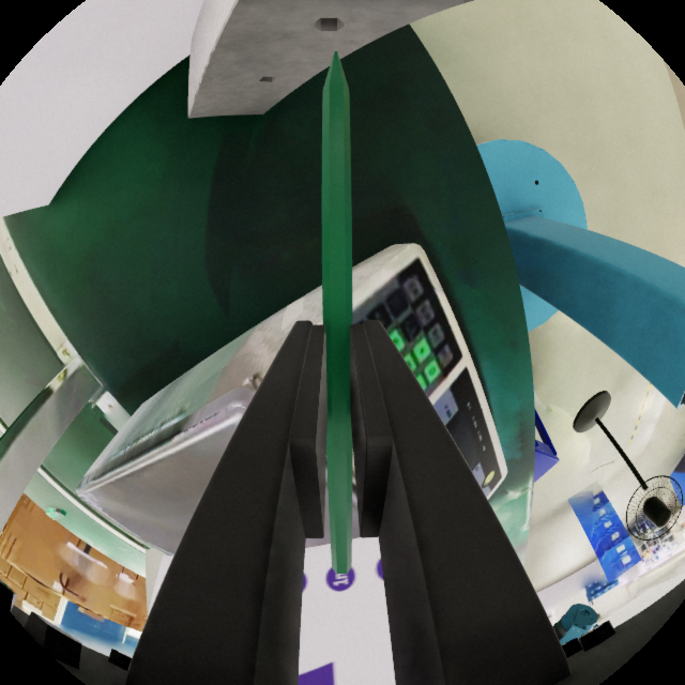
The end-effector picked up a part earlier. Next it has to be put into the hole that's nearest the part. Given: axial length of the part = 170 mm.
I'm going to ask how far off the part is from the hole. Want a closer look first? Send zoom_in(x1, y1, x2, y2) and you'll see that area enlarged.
zoom_in(270, 0, 410, 140)
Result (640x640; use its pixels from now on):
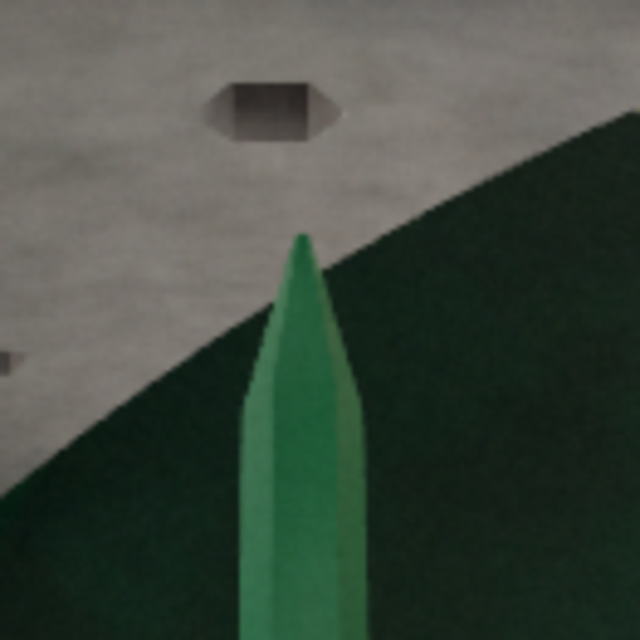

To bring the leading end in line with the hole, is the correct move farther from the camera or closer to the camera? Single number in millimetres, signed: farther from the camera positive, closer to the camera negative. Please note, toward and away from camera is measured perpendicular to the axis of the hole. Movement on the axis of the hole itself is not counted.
-2.6

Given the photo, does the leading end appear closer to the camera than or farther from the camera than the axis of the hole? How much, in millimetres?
Farther, 2.6 mm

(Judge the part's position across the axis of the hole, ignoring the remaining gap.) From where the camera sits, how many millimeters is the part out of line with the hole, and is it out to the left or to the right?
2.0 mm, to the right

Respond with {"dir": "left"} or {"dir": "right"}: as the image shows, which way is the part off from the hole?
{"dir": "right"}

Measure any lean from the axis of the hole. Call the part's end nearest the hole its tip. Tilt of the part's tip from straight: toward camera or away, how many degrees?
Away, 19°

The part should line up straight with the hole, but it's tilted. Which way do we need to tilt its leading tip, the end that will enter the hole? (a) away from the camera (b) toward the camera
b

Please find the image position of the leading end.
(302, 237)

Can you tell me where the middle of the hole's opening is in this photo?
(270, 113)

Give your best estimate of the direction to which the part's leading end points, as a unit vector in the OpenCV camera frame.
[-0.01, -0.99, -0.17]

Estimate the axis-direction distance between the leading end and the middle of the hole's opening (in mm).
9.6 mm

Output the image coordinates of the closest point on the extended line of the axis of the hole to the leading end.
(271, 221)

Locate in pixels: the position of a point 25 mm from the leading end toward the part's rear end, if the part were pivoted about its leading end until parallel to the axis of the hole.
(307, 558)

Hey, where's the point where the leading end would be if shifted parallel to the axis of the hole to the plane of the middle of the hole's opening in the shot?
(300, 130)
